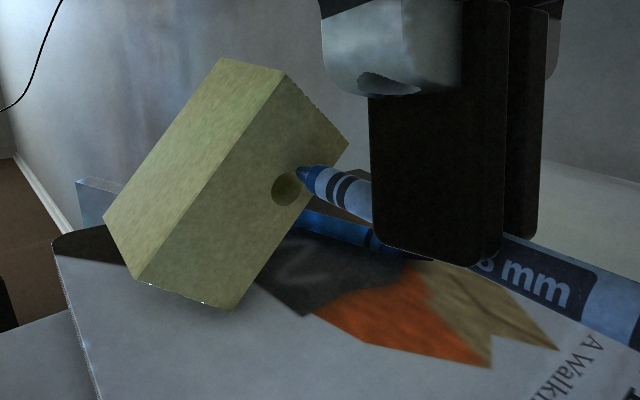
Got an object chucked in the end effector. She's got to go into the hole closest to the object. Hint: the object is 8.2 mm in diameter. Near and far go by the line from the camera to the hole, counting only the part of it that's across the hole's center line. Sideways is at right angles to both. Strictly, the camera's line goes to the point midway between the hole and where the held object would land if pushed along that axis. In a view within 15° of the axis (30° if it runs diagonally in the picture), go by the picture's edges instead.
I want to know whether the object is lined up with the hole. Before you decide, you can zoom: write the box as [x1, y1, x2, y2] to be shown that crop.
[250, 100, 390, 240]
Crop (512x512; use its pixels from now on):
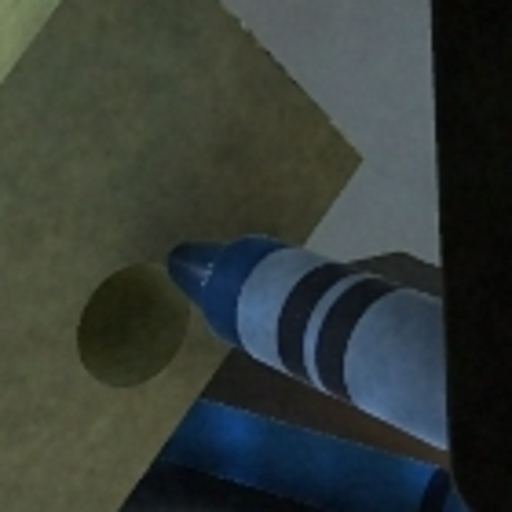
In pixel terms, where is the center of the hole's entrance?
(134, 326)
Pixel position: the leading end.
(178, 259)
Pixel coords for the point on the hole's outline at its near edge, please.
(88, 300)
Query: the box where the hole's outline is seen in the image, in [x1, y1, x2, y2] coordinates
[77, 263, 189, 387]
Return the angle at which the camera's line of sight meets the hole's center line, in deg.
39
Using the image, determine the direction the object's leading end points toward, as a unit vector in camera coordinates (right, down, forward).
[-0.61, -0.30, 0.74]
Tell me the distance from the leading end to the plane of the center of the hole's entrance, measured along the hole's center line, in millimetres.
1.5
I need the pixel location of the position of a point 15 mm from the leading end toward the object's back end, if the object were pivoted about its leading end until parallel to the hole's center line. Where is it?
(302, 328)
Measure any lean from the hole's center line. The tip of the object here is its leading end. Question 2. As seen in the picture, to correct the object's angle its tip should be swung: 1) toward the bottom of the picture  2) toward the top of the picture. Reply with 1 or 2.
2
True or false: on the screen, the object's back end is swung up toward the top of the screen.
True
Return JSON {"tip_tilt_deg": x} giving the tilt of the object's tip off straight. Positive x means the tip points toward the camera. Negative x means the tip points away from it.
{"tip_tilt_deg": -2}
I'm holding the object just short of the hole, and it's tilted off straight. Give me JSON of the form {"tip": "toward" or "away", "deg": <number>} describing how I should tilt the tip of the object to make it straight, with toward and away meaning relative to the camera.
{"tip": "toward", "deg": 2}
